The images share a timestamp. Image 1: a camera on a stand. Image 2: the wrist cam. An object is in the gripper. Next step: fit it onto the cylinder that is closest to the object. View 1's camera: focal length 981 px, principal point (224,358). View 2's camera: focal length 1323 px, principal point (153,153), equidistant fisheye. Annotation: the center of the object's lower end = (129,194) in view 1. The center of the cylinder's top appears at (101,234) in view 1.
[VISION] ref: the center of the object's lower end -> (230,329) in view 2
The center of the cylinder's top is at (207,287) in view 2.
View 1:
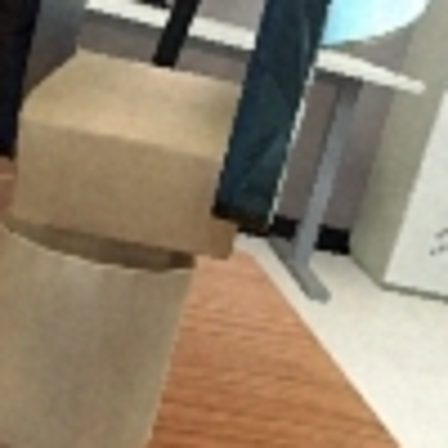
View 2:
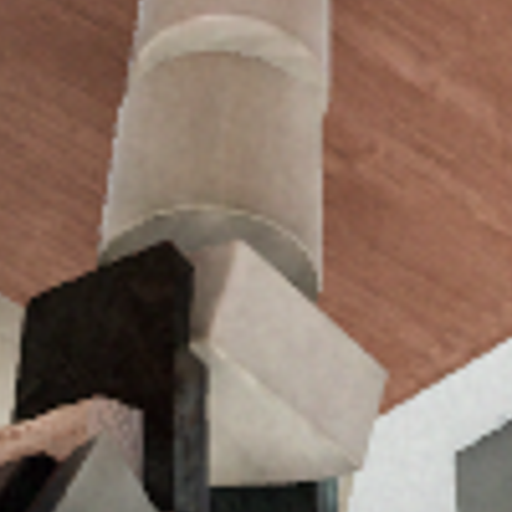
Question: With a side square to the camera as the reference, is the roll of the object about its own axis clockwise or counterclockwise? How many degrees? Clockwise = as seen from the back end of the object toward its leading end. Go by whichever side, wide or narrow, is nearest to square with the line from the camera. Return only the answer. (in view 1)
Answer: 1.0° clockwise
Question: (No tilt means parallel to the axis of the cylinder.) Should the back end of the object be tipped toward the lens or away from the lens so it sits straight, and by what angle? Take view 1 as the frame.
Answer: Away from the lens, 13.6°
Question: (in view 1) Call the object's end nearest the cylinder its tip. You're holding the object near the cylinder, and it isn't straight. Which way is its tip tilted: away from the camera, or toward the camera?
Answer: away
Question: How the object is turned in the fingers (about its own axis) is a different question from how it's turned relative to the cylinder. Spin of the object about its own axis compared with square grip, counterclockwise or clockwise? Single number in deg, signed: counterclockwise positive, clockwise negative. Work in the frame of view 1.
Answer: +10.5
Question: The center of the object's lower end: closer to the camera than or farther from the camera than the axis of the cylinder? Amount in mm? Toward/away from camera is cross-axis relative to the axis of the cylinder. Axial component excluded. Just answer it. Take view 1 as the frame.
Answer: 2.0 mm farther
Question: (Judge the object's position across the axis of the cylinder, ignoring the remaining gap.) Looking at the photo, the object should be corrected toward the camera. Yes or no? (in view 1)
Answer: Yes
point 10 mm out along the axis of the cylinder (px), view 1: (115,166)
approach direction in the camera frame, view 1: [-0.25, 0.91, 0.34]
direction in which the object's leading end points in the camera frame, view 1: [-0.21, 0.80, 0.56]
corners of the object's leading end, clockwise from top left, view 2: (71,286), (241,234), (392,372), (221,406)
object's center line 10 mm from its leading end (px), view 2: (209,397)
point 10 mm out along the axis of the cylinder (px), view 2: (202,349)
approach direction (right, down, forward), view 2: [0.08, -0.69, 0.72]
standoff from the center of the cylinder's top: 6.2 mm
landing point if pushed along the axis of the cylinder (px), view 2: (232,291)
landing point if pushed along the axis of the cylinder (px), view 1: (119,235)
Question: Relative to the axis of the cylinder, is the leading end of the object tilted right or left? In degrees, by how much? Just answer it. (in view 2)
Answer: 11.8° right
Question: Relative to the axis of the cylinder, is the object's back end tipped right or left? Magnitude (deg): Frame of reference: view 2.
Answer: 11.8° left
